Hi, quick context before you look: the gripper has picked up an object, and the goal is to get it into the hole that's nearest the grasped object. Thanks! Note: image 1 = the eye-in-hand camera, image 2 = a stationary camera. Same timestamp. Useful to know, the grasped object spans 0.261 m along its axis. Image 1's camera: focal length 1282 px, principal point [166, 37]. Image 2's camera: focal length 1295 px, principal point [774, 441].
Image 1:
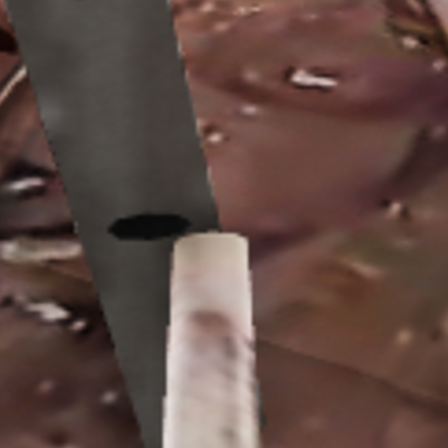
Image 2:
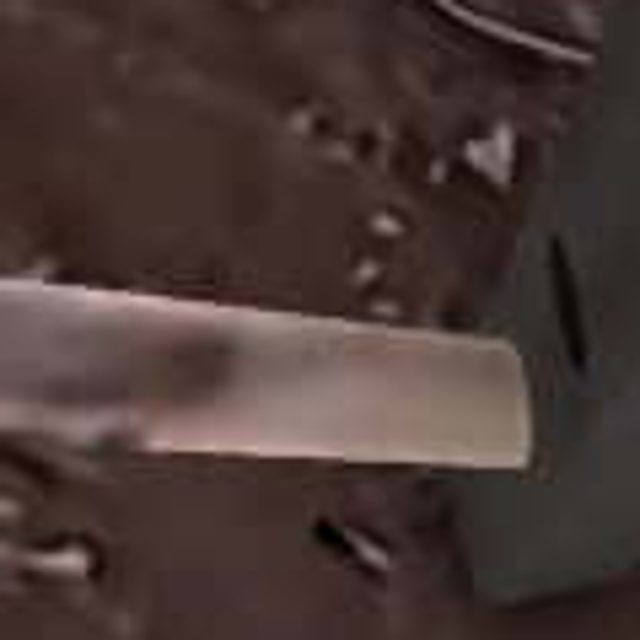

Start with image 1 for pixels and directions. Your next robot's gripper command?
Tilt the object's rear end 6° right and 17° away from the camera, pivoting on its leading end. Move the object 11.3 mm left and 1.3 mm away from the camera. Then push it straight in.
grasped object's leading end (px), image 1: [210, 242]
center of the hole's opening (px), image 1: [149, 226]
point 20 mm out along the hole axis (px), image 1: [159, 299]
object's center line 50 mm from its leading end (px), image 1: [211, 387]
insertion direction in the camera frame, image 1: [-0.11, -0.55, 0.83]
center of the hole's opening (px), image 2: [566, 304]
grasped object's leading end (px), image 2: [518, 403]
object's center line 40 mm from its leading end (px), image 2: [100, 366]
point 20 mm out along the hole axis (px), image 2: [383, 322]
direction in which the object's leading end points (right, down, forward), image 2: [0.74, 0.06, 0.67]
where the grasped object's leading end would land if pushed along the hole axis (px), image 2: [596, 393]
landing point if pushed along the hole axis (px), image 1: [204, 212]
